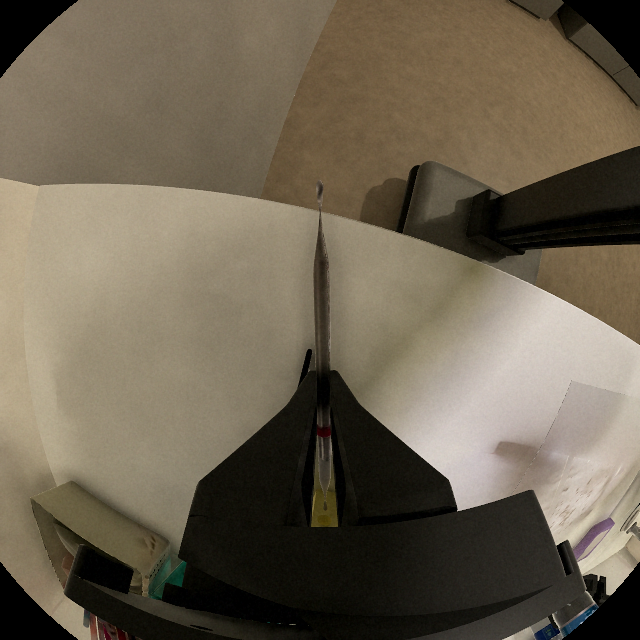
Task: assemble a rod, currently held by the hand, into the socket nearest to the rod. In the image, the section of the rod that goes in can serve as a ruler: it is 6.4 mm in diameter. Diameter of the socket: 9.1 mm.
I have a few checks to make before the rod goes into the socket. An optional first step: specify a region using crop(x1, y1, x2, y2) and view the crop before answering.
crop(270, 450, 370, 550)
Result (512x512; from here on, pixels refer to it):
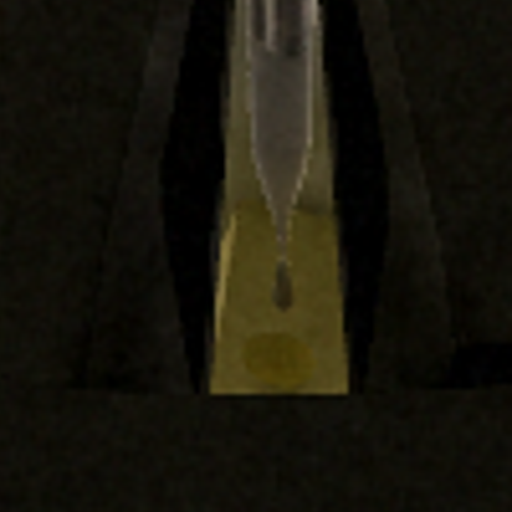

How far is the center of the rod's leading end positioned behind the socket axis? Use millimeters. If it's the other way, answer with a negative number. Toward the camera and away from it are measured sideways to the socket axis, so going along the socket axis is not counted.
5.8

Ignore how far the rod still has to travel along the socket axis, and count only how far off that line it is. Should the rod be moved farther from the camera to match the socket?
No
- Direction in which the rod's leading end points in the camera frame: [0.02, 0.96, 0.29]
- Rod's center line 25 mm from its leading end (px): (281, 191)

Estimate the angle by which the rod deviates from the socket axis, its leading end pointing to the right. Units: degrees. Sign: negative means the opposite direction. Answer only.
12
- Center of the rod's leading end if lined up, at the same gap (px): (285, 345)

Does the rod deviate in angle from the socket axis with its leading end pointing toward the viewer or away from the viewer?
Away

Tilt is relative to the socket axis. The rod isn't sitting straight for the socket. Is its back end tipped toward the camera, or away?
Toward
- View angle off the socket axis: 41°

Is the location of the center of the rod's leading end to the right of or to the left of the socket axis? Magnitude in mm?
1.9 mm left

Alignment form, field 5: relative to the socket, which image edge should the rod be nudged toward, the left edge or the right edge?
Right edge
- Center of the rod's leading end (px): (283, 309)
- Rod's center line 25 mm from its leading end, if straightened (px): (338, 175)
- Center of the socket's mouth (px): (279, 359)
